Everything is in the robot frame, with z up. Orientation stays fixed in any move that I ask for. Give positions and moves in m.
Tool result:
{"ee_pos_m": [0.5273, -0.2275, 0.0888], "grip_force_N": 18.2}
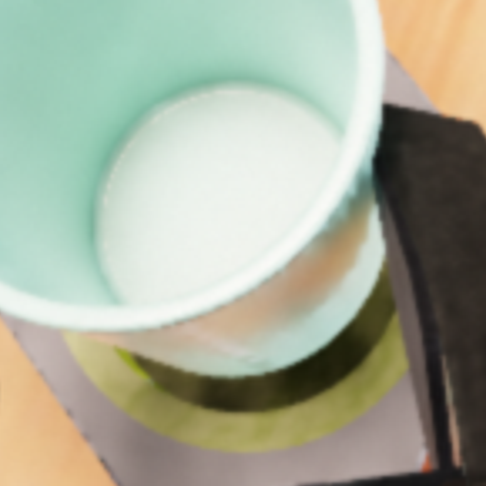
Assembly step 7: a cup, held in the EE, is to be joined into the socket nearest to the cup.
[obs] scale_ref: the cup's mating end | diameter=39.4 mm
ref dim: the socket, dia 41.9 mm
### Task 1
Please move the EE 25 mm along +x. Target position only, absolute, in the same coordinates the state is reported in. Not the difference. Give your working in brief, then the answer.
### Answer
Now at [0.5273, -0.2275, 0.0888]
Move by [0.0250, 0.0000, 0.0000]
x: 0.5273 + 0.0250 = 0.5523
y: -0.2275 + 0.0000 = -0.2275
z: 0.0888 + 0.0000 = 0.0888
Answer: [0.5523, -0.2275, 0.0888]
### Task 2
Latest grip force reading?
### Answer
18.2 N
